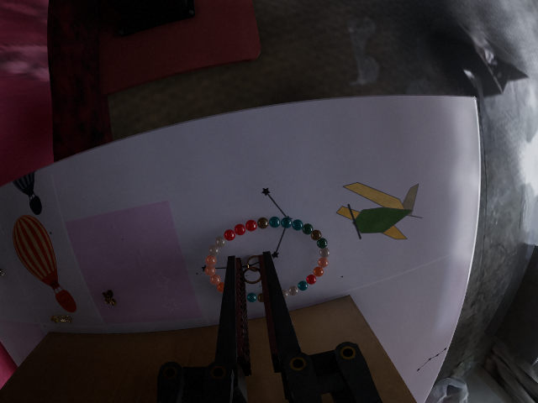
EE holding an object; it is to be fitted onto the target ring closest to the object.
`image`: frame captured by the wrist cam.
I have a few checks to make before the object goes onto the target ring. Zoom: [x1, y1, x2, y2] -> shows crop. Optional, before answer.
[210, 200, 310, 300]
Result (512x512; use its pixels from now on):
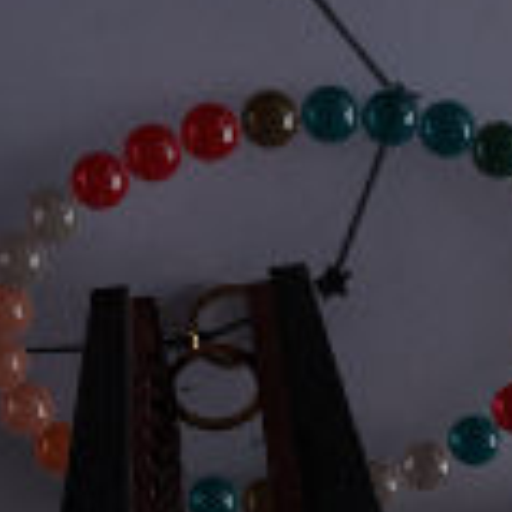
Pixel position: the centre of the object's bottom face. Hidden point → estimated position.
[212, 383]
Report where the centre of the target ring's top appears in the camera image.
[235, 332]
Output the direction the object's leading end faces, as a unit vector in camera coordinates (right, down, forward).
[-0.09, -0.27, 0.96]
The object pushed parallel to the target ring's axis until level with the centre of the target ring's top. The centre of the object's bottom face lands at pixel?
[207, 329]
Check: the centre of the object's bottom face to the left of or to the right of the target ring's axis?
Left
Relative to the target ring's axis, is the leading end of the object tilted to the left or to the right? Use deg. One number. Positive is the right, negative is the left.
2
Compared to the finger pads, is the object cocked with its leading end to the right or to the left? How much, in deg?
Can't tell exactly from this view: probably between 9° left and 43° right. I'd look again from closer, or from another side.
